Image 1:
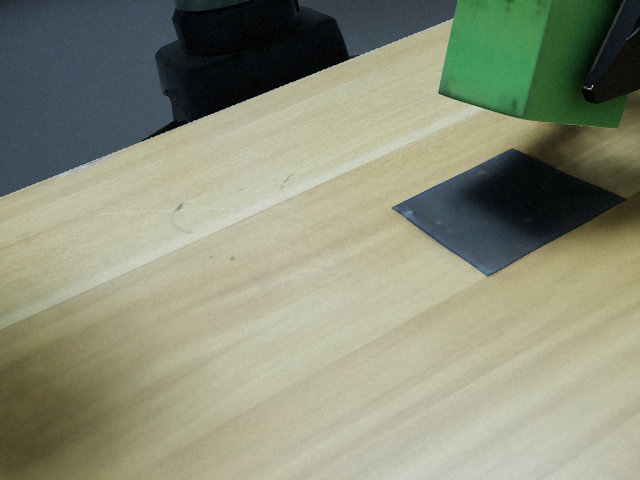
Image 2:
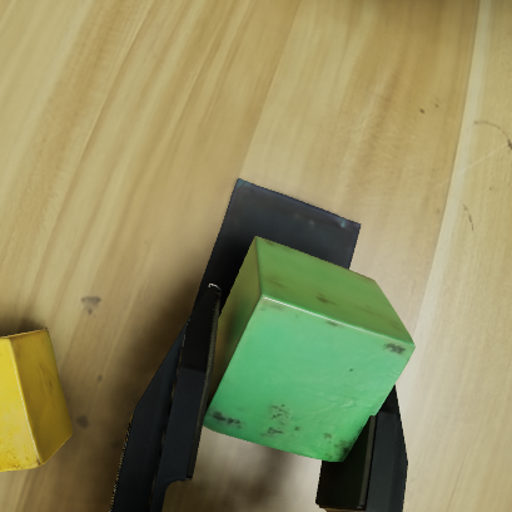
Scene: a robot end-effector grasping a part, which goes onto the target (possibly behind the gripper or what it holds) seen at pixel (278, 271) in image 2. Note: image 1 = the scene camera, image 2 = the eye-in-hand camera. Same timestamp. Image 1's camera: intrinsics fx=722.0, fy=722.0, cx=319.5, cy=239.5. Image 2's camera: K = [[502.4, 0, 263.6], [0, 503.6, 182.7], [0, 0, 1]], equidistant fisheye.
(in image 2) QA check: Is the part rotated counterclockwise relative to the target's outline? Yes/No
No
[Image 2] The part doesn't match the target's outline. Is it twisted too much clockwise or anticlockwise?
clockwise
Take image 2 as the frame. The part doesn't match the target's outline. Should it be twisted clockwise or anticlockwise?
anticlockwise
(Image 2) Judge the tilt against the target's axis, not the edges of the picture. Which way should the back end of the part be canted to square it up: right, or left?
It should be canted right.
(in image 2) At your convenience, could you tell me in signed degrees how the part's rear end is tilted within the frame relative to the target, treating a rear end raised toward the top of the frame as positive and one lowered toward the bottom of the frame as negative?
-25°
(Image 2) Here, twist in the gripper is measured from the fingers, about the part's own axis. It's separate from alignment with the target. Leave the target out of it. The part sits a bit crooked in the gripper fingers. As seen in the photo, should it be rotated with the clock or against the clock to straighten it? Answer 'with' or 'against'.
against
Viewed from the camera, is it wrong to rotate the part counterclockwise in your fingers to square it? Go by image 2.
No
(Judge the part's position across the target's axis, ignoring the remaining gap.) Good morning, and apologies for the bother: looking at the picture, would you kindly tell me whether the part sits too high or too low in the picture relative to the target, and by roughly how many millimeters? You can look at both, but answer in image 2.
Too low, by 14.5 mm
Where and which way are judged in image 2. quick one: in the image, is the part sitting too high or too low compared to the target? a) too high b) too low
b
